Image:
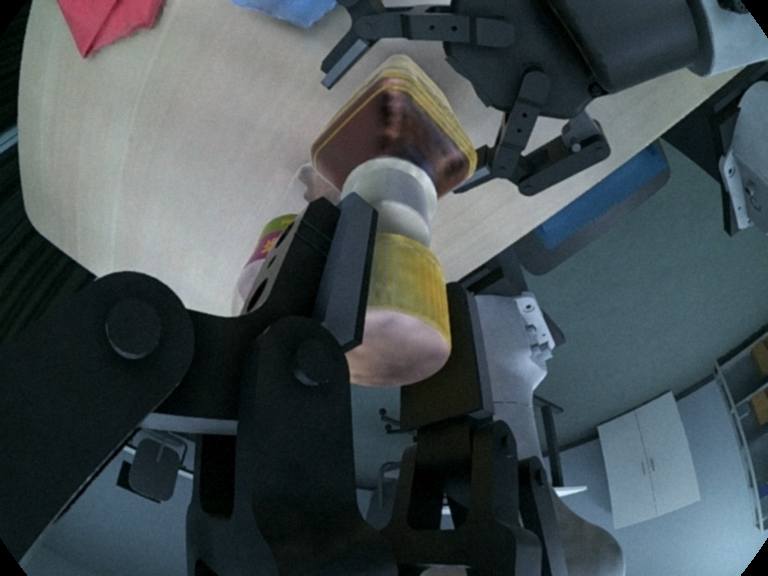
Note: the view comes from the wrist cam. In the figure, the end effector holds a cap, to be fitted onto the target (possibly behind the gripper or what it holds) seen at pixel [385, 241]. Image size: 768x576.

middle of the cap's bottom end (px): (382, 282)
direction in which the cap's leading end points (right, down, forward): [0.04, -0.72, 0.70]
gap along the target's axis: 12 mm
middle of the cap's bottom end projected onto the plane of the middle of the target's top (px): (384, 252)
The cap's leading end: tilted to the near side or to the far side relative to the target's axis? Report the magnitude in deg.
far side, 0.4°
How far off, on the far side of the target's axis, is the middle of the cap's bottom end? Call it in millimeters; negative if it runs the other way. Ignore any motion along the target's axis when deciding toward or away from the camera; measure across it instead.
4
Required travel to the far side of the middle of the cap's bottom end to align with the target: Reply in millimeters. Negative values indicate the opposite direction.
-4
